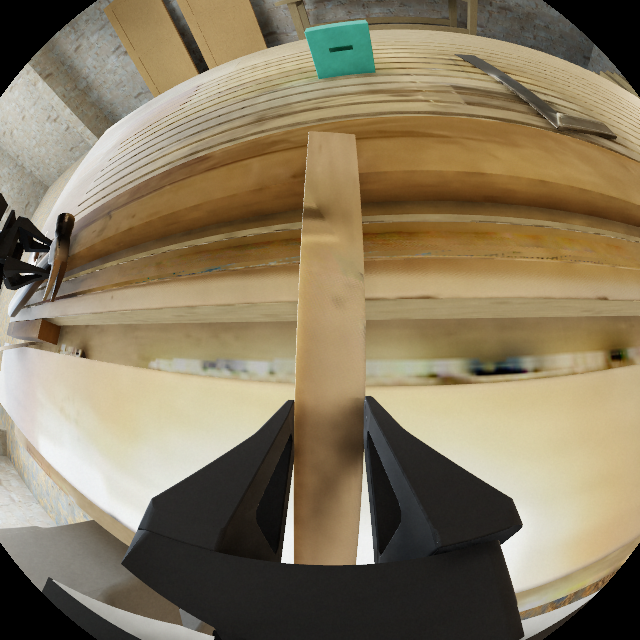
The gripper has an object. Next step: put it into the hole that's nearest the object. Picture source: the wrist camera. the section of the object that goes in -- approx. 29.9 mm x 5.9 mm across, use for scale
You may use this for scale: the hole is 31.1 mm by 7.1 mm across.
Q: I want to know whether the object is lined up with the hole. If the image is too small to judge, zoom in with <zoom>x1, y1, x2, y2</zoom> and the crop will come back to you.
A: <zoom>150, 0, 460, 310</zoom>
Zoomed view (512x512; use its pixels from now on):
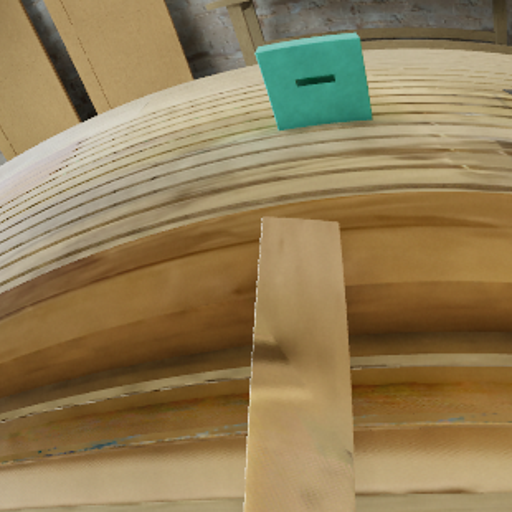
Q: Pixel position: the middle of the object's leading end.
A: (300, 223)
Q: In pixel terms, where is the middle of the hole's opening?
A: (315, 80)
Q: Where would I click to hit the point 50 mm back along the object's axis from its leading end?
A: (300, 313)
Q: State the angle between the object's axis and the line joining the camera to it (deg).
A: 38°
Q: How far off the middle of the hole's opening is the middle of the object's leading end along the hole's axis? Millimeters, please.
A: Hard to tell from nearly end-on: probably 230 to 273 mm. A look from the side would help.
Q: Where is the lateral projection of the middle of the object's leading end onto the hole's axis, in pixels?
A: (329, 224)
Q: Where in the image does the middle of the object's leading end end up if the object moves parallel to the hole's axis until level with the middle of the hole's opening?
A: (300, 79)
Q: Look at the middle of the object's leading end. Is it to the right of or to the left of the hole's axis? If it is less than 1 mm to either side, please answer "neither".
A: Left
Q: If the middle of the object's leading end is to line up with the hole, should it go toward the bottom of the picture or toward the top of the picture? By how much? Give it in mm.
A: 0.0 mm
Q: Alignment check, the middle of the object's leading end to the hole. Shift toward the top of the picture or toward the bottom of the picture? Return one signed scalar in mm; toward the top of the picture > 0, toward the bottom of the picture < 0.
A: 0.0
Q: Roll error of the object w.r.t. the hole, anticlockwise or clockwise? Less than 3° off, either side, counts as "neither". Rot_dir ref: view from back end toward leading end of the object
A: Clockwise
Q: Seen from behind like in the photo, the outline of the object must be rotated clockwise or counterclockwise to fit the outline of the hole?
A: counterclockwise
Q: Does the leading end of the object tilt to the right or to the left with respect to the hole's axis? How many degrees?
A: Left, 1°
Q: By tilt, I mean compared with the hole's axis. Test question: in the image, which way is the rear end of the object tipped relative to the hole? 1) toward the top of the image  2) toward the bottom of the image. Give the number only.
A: 2
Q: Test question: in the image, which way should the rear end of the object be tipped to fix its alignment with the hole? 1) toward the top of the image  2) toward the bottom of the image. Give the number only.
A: 1
